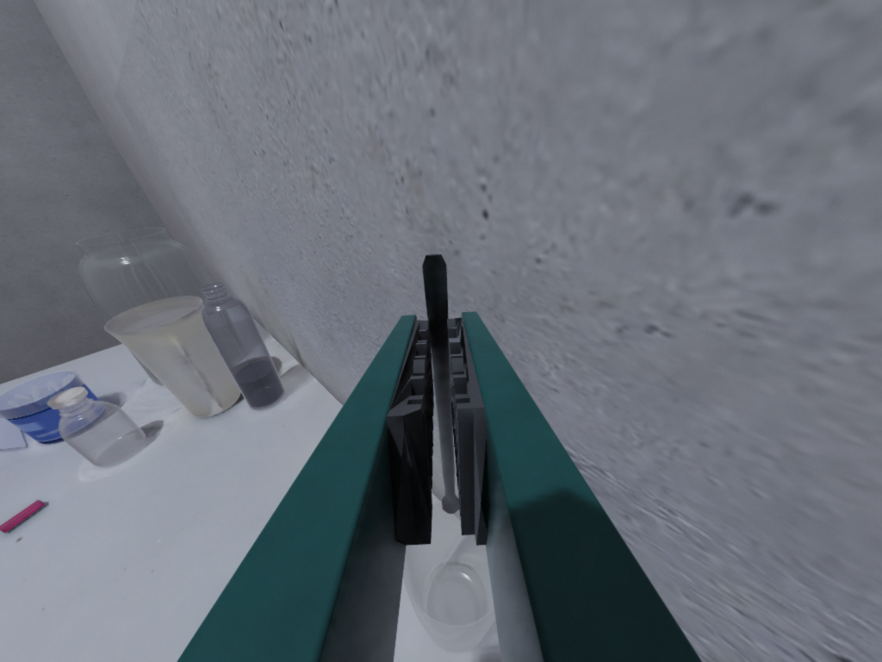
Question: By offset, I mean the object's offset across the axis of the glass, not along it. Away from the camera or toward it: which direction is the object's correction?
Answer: Away from the camera.
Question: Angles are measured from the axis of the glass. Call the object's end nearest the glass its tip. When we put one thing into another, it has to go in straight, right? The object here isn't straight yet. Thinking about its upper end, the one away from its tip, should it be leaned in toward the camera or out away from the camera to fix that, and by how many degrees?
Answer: Out away from the camera, 1.8 degrees.
